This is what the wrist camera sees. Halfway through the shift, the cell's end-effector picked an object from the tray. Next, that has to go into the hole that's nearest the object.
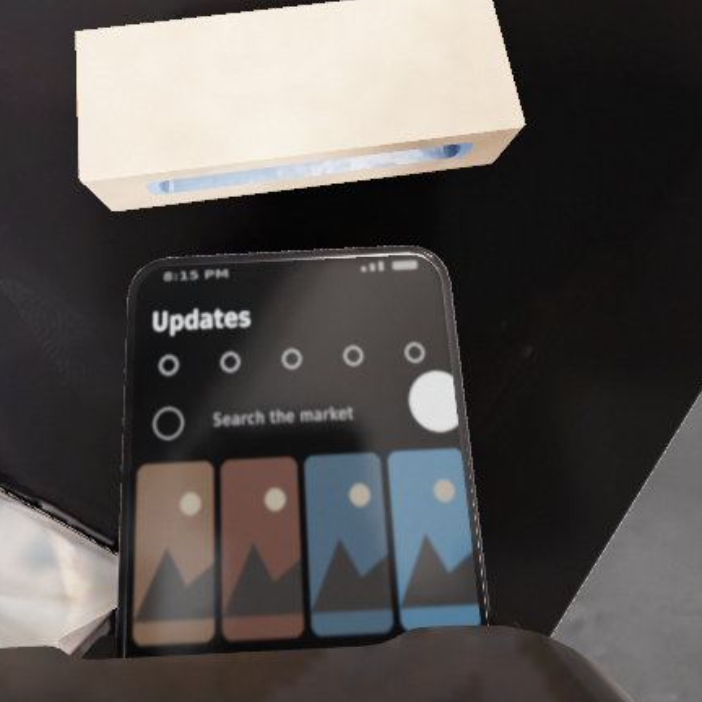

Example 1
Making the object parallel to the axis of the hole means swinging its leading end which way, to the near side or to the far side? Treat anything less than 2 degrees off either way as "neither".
neither
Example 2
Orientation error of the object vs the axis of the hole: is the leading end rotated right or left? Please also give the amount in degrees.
Right, 5 degrees
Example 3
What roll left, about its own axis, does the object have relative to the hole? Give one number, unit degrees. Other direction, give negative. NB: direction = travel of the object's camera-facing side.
+1
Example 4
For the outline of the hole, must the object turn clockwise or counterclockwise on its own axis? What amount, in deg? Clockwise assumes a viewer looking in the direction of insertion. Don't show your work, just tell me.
Clockwise, 1 degree
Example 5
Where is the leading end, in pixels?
(287, 252)
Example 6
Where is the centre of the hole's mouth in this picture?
(311, 169)
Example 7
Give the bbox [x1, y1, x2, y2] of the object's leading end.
[145, 242, 428, 262]
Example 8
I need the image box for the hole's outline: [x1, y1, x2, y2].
[155, 143, 464, 194]
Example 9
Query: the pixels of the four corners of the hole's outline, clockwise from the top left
(155, 181), (464, 143), (454, 157), (164, 194)
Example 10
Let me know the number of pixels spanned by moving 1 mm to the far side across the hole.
1.3
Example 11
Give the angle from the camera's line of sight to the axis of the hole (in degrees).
70 degrees
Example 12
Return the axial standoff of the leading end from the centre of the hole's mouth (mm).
21.0 mm
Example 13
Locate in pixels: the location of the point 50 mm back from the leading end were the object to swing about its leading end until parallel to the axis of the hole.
(317, 478)
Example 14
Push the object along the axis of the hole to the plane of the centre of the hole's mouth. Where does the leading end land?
(277, 171)
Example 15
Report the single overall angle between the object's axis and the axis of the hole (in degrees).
5 degrees
